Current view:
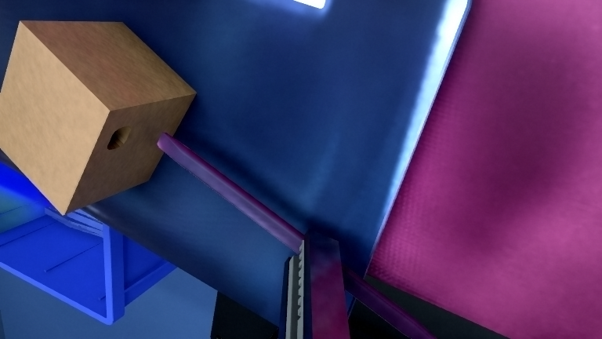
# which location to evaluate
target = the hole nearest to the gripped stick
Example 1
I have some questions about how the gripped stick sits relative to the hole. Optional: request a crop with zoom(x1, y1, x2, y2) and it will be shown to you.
zoom(90, 50, 270, 230)
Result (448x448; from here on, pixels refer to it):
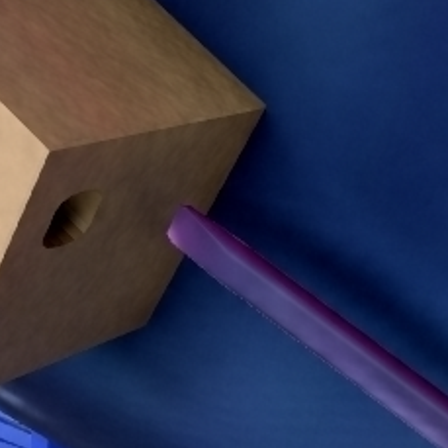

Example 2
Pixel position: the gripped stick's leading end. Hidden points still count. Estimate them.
[174, 219]

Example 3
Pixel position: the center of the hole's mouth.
[73, 218]

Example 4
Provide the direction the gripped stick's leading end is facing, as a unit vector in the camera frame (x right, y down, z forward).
[-0.80, -0.59, 0.10]

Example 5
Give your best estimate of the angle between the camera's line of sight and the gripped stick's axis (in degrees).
68°

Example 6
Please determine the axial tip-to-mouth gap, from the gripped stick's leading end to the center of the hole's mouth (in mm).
11.8 mm

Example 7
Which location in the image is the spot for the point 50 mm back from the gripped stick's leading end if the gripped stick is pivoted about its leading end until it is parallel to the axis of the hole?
[400, 442]

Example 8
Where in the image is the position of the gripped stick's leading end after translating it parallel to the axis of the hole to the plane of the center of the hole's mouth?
[123, 169]

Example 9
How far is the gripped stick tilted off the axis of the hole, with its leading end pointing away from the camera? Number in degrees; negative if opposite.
-1

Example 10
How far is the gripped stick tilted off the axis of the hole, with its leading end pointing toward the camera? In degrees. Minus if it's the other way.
1

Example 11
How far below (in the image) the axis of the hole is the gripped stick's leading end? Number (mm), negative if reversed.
-10.9

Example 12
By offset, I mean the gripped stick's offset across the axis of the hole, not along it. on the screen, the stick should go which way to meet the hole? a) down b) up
a

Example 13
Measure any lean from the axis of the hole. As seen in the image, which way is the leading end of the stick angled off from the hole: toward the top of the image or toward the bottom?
bottom

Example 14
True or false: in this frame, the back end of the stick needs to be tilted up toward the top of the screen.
False
